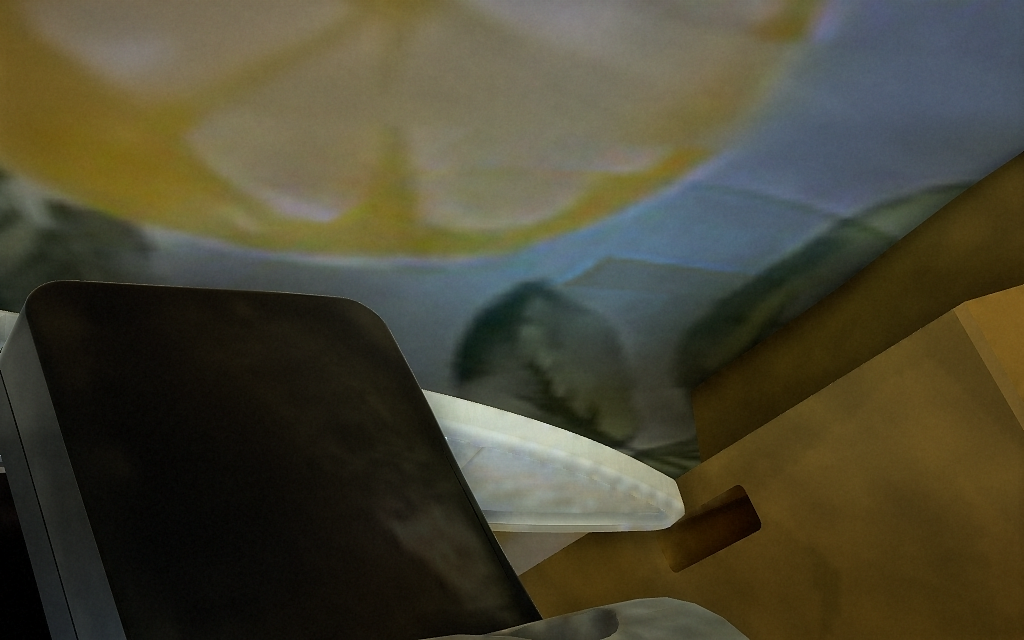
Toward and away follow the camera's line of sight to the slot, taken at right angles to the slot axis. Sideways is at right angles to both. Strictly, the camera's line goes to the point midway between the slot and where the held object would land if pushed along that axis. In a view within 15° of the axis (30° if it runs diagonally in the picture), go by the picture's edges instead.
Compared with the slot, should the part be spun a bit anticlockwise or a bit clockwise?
clockwise

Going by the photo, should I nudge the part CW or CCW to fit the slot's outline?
Nudge it 10° CW.

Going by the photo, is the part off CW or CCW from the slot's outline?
It's off 10° CCW.

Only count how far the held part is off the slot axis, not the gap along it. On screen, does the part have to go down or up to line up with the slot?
Down

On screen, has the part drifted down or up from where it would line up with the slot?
Up

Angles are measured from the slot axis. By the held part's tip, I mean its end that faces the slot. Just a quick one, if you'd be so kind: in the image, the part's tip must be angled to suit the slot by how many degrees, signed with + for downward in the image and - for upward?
-22°
